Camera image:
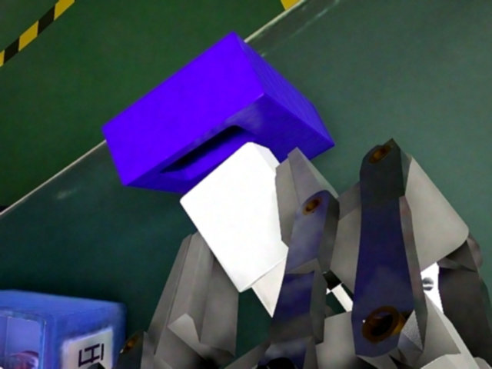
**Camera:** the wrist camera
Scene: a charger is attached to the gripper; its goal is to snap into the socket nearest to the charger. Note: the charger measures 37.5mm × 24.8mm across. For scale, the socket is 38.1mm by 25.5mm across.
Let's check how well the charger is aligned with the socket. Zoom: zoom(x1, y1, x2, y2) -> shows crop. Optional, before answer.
zoom(70, 70, 320, 320)
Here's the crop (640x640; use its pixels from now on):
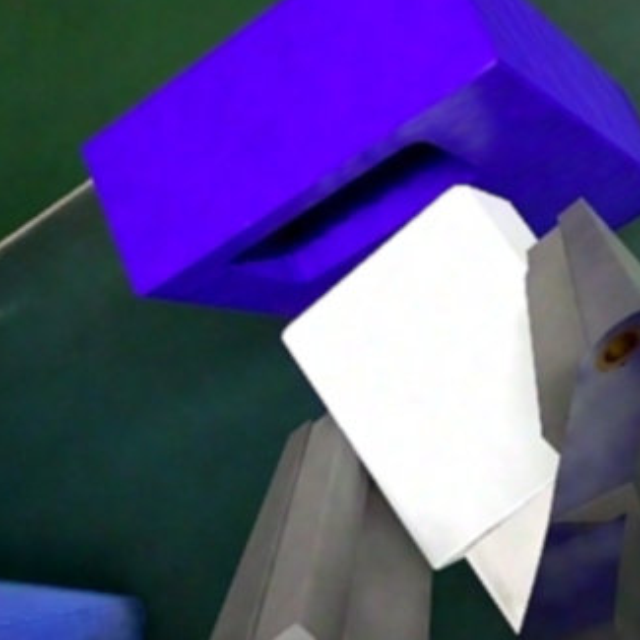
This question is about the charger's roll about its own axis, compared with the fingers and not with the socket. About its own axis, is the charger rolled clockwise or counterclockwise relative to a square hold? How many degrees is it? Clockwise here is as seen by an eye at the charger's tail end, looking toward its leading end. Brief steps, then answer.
Across its leading end, its midline runs from [311, 337] to [486, 190]
Square in the fingers, that would run from [311, 337] to [485, 189]
So it's rolled about 0°
Answer: 0°
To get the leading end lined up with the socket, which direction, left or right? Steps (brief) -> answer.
Leading end at [396, 265], socket at [356, 217]
Gap along the axis ≈ 9.2 mm
Pushed straight in, it lands at [373, 215]
Its miss has a component of 16.5 px right
Scale that way ≈ 6.31 px/mm
Offset = 16.5 / 6.31 = 2.6 mm
Answer: Left
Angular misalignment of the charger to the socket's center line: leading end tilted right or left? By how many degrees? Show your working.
Leading end at [396, 265]
30 mm back along its center line: [505, 421]
If it were straight, that would be at [474, 438]
The difference has a component of 35.6 px right
At about 6.64 px/mm, that's 35.6 / 6.64 = 5.4 mm
Its tail end leans asin(5.4 / 30) = 10° that way, so its leading end points left
Answer: 10° left
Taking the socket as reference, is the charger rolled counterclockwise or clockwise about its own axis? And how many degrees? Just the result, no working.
1° clockwise
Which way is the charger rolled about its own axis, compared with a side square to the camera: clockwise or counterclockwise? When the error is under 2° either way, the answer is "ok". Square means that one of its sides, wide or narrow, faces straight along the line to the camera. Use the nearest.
Counterclockwise
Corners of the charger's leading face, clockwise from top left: [272, 337], [457, 178], [510, 199], [345, 338]
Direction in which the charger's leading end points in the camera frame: [-0.56, -0.79, 0.25]
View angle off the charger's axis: 73°
